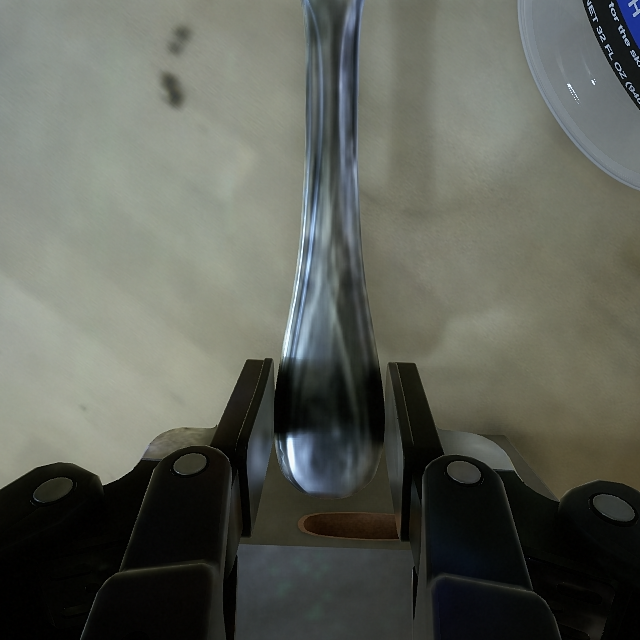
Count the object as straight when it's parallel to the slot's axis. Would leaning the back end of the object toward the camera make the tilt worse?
No

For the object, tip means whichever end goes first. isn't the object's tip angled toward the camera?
yes

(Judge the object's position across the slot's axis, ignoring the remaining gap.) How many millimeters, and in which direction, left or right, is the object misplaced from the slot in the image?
9.9 mm, left

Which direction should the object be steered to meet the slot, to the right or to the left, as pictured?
It should be steered to the right.

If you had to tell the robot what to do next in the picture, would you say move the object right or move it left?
I'd say move it right.

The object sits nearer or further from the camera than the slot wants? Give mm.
Further, 1.3 mm.

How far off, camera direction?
1.3 mm too far from the camera.
